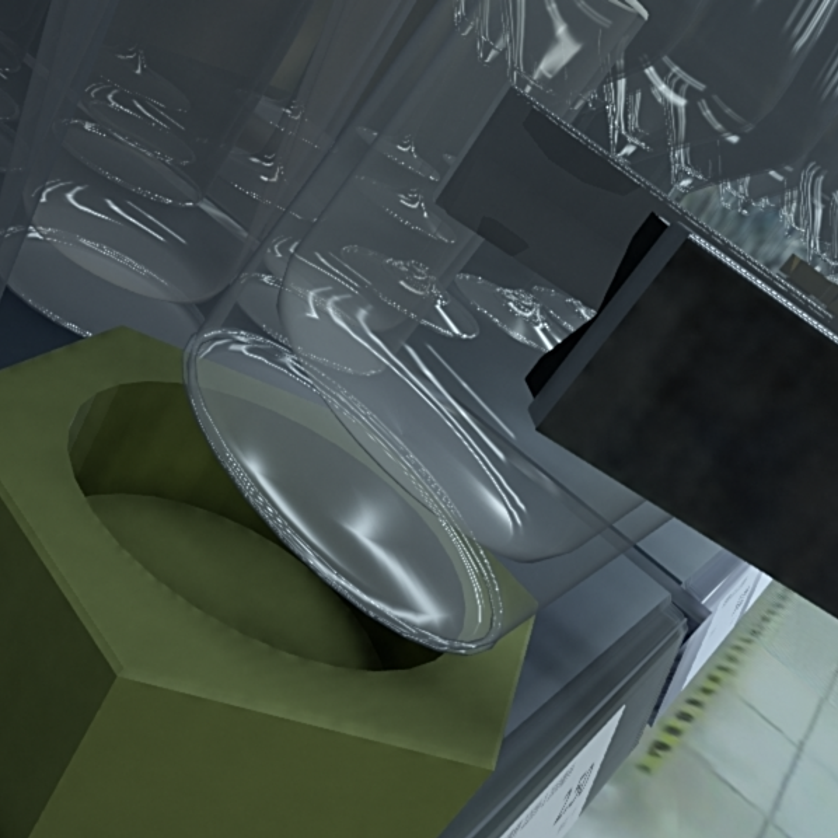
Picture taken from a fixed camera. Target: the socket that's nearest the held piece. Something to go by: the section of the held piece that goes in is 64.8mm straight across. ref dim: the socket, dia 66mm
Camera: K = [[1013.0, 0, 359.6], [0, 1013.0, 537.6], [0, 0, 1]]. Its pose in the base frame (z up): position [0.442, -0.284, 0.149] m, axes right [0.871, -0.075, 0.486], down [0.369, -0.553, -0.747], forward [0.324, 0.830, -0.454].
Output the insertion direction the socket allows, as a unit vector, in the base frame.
[0.00, 0.00, -1.00]
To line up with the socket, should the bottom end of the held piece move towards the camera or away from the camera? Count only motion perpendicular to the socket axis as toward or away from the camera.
Away
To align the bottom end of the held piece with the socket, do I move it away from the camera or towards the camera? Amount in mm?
Away, 1.6 mm
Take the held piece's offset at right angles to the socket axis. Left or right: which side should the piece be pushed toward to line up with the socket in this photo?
left
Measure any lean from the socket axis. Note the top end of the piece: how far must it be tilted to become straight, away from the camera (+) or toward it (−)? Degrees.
-4°
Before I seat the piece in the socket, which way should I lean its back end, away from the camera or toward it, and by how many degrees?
Toward the camera, by 4 degrees.
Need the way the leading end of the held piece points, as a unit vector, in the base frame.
[-0.24, 0.00, -0.97]
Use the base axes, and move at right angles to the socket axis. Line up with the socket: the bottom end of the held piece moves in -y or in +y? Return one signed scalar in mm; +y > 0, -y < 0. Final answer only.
3.5
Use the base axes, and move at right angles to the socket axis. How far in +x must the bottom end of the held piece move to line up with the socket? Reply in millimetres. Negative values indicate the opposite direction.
-5.9
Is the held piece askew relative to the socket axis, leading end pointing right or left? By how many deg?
Left, 13°
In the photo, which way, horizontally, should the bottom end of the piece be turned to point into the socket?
Right
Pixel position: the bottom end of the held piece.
(344,490)
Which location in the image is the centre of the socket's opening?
(280,510)
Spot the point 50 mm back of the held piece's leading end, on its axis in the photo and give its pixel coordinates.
(606,237)
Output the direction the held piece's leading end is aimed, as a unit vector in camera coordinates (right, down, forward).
[-0.68, 0.64, 0.36]
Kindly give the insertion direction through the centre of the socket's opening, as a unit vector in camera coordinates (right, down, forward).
[-0.49, 0.75, 0.45]
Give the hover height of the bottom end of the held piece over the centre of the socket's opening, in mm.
9.3 mm
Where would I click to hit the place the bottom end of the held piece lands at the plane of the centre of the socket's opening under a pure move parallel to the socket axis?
(315,537)
